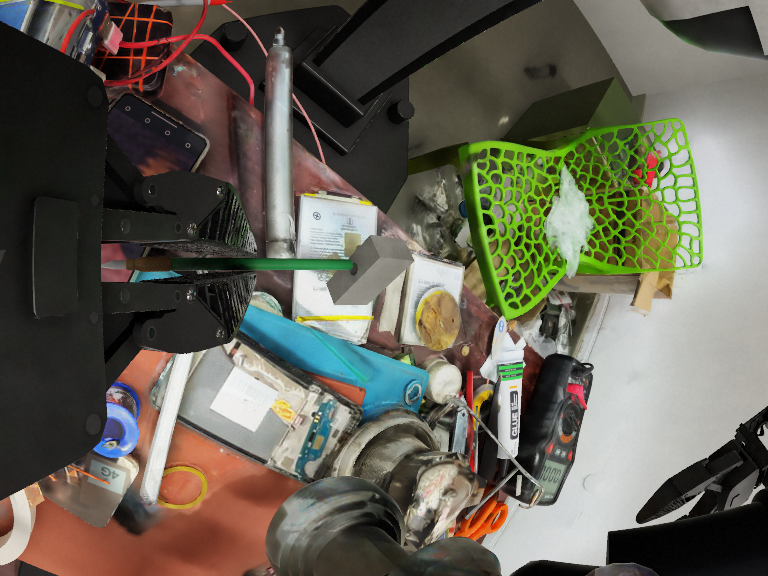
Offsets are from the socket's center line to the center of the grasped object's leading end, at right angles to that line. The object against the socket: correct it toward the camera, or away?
away
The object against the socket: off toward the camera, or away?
toward the camera
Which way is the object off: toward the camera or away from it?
Toward the camera, 1.5 mm.
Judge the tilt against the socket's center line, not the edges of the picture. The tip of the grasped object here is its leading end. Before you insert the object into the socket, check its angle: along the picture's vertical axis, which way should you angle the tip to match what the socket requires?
Down
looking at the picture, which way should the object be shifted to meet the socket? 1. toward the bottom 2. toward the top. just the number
1
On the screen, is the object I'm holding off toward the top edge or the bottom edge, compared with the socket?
top
